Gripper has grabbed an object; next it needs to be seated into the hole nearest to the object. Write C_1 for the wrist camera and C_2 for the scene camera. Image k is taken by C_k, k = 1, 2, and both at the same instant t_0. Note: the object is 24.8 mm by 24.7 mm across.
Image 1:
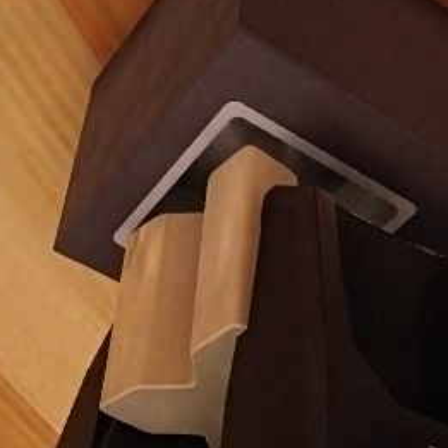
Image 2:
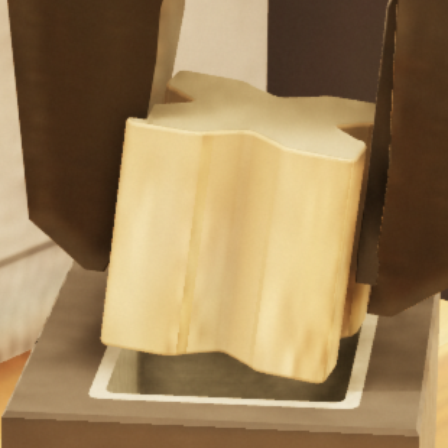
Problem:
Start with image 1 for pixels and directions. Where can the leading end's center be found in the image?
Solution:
(258, 237)

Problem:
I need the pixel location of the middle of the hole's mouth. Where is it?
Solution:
(260, 224)

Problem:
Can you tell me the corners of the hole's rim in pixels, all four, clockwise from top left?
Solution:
(235, 113), (403, 210), (281, 317), (124, 238)

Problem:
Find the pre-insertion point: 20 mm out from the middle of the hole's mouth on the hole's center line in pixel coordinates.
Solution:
(256, 346)

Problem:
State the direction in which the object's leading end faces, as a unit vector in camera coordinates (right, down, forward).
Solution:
[0.06, -0.75, 0.66]

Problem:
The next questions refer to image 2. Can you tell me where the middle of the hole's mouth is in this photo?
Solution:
(238, 353)

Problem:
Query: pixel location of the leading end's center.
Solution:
(236, 331)

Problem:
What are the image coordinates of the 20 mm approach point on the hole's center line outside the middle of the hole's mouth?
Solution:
(240, 180)

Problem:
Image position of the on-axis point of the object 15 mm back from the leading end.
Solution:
(253, 200)

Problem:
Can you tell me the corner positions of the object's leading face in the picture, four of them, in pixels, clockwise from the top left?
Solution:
(153, 279), (366, 318), (325, 386), (97, 344)

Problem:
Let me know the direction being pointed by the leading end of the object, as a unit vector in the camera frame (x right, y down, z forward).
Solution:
[-0.14, 0.95, 0.27]

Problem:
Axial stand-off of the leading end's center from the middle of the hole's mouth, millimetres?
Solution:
3 mm

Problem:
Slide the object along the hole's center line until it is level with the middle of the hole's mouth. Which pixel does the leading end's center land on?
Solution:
(236, 354)

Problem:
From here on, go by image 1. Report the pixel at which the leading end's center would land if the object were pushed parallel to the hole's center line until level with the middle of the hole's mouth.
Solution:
(258, 222)

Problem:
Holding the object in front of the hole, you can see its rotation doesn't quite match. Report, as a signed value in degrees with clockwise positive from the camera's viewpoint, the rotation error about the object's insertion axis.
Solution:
+6 degrees

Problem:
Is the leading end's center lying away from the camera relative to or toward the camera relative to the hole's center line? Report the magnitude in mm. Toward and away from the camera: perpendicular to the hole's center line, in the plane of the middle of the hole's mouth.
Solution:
0 mm

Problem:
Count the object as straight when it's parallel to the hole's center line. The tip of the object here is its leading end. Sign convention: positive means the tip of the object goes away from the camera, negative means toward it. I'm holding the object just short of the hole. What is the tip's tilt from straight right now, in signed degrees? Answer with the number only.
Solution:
-7

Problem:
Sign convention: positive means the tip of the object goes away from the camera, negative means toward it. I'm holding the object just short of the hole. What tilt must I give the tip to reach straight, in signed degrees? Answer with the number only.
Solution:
7
